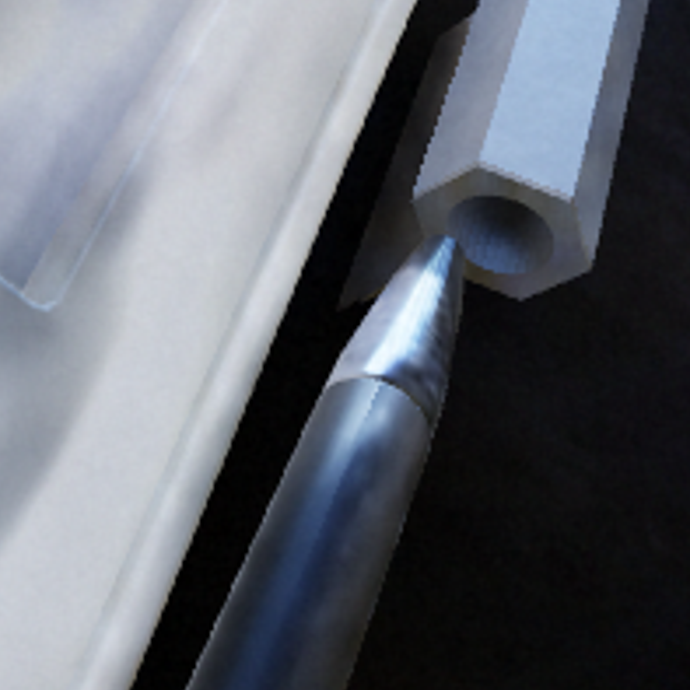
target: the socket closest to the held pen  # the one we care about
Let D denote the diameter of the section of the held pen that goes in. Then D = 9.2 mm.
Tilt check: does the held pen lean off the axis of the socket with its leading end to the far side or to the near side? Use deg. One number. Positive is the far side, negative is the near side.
+9

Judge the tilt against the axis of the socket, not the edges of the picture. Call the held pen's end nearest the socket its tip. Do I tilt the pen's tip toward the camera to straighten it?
Yes.

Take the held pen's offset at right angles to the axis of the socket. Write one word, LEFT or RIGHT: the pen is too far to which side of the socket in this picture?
LEFT

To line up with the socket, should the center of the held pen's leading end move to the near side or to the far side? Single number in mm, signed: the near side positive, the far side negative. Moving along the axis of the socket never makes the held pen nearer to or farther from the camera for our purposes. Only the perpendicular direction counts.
-0.6

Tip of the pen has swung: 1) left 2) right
2

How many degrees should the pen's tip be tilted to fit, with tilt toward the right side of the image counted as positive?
-3°

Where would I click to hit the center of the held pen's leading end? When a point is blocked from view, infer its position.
(442, 253)

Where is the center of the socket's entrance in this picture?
(499, 235)

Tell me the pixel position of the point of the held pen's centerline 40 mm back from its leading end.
(296, 614)

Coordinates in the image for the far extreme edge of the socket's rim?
(488, 269)

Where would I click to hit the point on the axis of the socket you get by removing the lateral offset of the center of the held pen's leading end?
(489, 273)

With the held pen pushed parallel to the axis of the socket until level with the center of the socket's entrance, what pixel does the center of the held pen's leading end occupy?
(454, 215)
